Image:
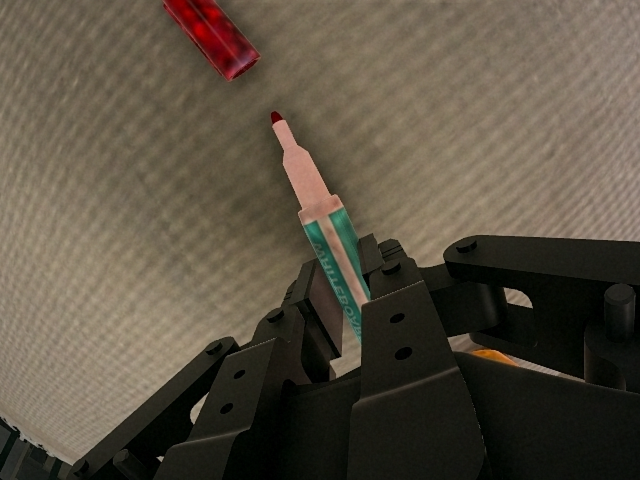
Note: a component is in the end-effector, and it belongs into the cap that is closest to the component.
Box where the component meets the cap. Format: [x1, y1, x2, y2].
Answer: [150, 0, 350, 200]
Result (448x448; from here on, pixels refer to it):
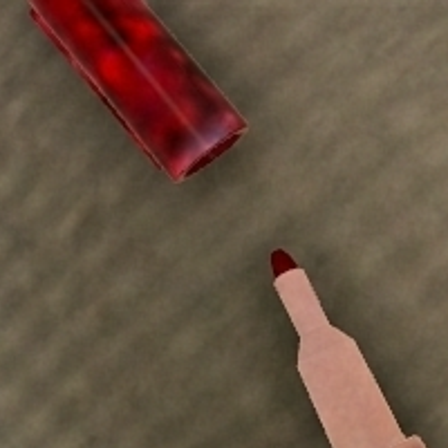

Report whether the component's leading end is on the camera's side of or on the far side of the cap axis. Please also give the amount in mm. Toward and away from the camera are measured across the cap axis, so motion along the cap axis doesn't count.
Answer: Can't tell exactly from this view: probably between 7.0 mm to the camera's side and 5.0 mm to the far side. A closer look or another angle would help.

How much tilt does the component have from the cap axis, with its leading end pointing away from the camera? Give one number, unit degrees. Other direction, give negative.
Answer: 18.2

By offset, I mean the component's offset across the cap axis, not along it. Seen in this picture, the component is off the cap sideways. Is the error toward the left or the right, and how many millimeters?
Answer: Toward the left, 1.7 mm

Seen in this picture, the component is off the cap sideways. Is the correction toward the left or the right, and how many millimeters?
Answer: Toward the right, 1.7 mm

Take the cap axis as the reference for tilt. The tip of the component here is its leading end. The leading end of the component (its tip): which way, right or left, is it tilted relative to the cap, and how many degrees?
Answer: Right, 11.4°

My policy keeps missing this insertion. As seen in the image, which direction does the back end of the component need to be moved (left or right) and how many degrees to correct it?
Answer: Right, 11.4 degrees

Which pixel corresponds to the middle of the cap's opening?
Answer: [212, 155]

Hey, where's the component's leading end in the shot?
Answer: [276, 251]

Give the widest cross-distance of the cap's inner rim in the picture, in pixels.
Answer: 70 px

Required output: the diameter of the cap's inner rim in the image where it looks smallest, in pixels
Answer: 9 px

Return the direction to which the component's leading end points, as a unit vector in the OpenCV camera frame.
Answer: [-0.43, -0.90, -0.12]

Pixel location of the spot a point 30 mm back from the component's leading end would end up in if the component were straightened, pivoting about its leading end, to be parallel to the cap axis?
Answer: [384, 391]

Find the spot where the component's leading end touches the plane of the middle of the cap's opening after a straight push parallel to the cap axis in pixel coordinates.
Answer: [202, 159]

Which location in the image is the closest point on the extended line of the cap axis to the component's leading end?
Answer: [284, 245]
